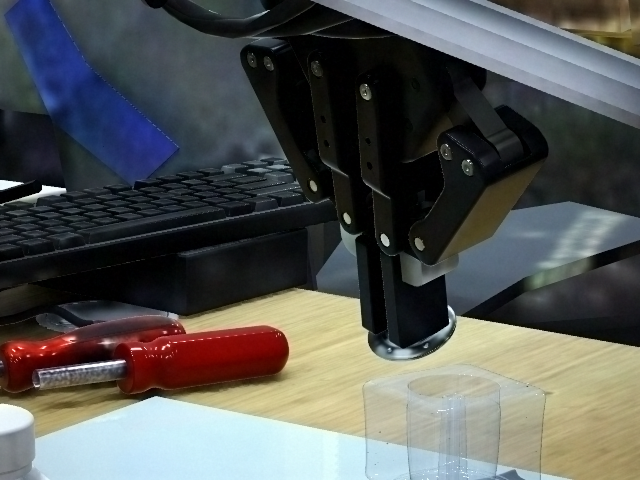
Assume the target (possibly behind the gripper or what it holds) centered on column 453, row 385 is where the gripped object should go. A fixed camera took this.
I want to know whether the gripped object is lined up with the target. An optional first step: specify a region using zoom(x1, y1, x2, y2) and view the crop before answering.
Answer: zoom(230, 90, 620, 480)
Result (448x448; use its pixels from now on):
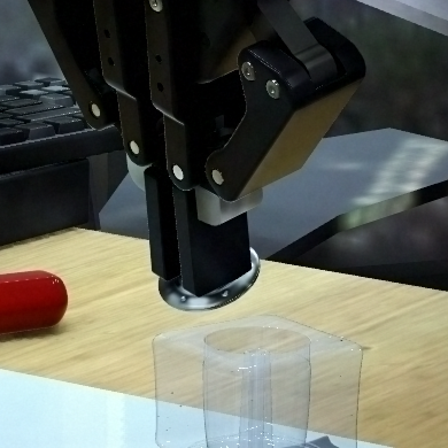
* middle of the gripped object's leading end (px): (209, 276)

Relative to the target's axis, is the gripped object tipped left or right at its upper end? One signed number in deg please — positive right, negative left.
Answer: -15.2
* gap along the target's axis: 12.9 mm
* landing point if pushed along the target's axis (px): (208, 317)
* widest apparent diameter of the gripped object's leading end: 105 px
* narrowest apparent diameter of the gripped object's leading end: 66 px

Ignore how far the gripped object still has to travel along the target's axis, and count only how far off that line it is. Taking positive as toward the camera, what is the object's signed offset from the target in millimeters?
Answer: -24.5 mm
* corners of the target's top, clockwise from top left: (147, 334), (271, 311), (368, 345), (242, 370)
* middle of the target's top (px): (257, 339)

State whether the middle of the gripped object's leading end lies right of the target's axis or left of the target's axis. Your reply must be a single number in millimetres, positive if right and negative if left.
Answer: -14.4

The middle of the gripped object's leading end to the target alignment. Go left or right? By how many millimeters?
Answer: 14.4 mm right

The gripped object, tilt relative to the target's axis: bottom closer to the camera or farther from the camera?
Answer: farther
